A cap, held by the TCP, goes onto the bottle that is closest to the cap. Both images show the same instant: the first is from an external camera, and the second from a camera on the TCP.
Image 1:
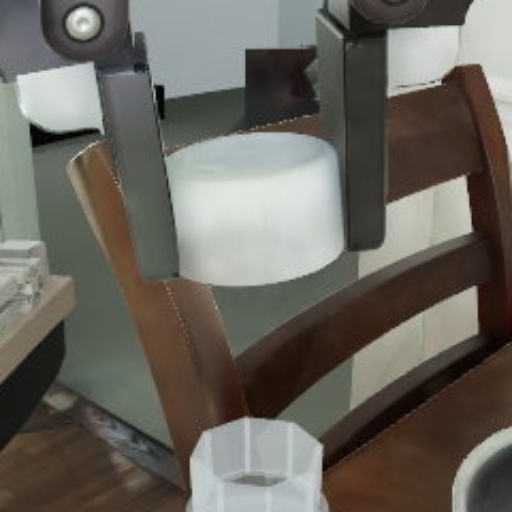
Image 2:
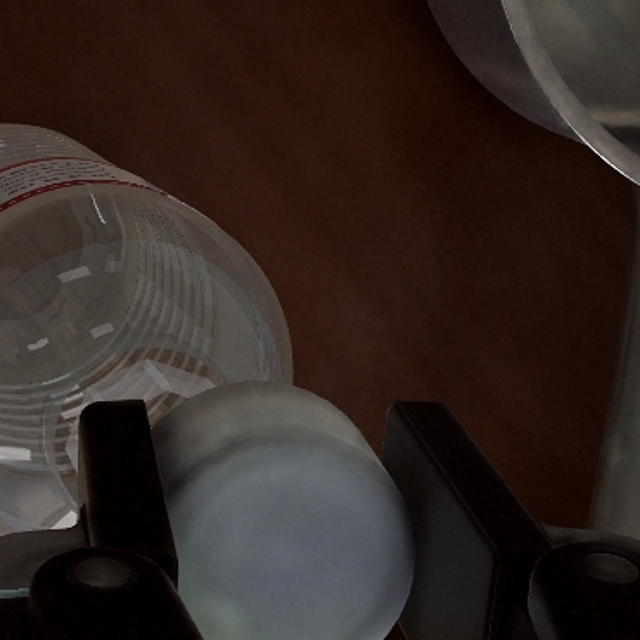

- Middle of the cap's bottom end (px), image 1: (255, 248)
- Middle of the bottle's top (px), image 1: (257, 451)
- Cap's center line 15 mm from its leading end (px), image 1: (246, 164)
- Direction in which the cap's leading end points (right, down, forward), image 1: [0.08, 0.80, 0.59]
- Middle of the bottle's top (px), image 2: (169, 467)
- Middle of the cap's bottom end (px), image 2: (250, 506)
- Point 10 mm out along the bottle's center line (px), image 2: (187, 490)
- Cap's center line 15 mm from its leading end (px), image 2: (275, 559)
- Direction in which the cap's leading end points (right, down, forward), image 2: [-0.05, -0.22, 0.97]
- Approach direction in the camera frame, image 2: [-0.16, -0.18, 0.97]
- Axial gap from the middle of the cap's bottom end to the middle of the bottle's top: 37 mm
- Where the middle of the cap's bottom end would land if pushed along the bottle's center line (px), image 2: (176, 418)
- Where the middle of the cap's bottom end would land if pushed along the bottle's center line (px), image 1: (256, 431)

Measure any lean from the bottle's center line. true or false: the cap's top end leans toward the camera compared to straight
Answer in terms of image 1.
true

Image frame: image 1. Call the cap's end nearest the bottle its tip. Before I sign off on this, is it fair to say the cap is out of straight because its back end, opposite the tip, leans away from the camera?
No

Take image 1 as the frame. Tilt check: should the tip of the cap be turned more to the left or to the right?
left

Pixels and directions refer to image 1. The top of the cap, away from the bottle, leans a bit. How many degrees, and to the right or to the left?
6° to the left

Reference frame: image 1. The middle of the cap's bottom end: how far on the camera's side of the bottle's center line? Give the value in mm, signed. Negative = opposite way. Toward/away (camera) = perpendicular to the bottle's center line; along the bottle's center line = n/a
-7

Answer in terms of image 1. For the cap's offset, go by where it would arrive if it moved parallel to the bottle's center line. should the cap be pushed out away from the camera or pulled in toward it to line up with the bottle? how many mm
pulled in toward the camera, 7 mm

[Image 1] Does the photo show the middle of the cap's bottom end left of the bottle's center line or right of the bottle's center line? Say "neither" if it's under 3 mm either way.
neither

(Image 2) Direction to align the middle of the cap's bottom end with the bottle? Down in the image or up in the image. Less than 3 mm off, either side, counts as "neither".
Down
